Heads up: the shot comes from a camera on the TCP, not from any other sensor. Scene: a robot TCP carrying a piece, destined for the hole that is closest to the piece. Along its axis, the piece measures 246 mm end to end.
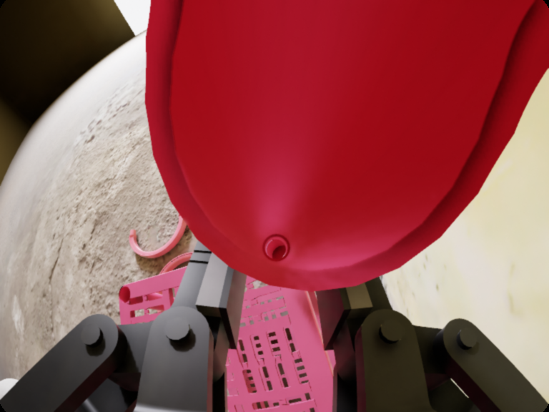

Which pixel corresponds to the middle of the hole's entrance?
(277, 249)
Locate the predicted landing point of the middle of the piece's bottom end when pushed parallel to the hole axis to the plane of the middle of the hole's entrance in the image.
(278, 253)
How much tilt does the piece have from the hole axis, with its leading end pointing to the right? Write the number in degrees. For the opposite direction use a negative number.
-13
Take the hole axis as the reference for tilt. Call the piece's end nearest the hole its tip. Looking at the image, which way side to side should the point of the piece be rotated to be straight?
Right
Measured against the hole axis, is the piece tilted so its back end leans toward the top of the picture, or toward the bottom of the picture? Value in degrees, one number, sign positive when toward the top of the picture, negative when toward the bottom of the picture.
-14
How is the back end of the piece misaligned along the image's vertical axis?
Tilted down
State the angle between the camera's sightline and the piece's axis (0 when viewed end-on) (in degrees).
3
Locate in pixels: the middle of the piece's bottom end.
(275, 249)
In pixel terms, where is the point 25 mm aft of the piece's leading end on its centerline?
(276, 247)
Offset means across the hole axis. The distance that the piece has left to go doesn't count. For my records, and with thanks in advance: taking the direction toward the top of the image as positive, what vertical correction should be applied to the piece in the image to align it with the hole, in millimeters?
+4.0 mm
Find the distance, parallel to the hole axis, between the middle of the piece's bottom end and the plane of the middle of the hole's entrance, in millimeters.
Unclear from this far: probably 0 to 17 mm. A closer look would help.
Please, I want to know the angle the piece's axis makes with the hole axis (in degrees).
20
